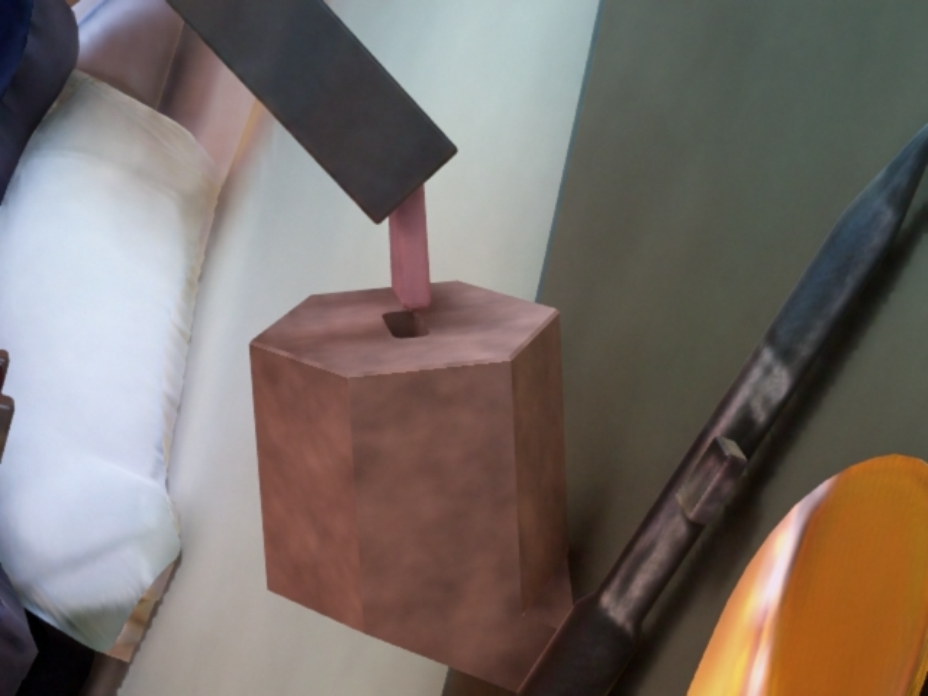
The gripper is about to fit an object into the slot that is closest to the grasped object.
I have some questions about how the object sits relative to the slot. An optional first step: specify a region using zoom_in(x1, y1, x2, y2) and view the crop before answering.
zoom_in(300, 160, 540, 400)
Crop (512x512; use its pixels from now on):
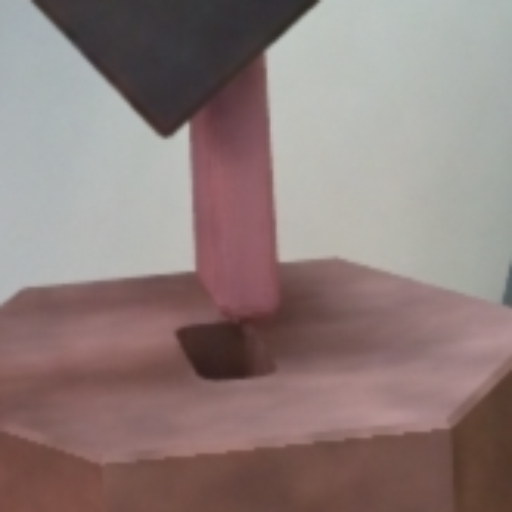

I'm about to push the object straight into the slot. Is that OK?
No. Shift the object 1.2 mm to the left and 10.3 mm nearer to the camera. Then push it straight in.

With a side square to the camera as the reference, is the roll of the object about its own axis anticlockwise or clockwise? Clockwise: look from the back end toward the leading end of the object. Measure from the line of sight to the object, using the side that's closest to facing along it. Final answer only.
Anticlockwise
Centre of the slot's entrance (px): (225, 350)
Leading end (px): (238, 300)
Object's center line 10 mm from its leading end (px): (231, 176)
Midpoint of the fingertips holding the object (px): (215, 17)
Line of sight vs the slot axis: 73 degrees
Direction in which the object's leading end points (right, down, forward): [0.04, 0.96, 0.29]

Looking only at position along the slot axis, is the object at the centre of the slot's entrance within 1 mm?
Yes
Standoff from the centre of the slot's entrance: 0.8 mm
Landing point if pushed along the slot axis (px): (238, 310)
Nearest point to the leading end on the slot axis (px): (225, 341)
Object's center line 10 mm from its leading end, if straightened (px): (231, 177)
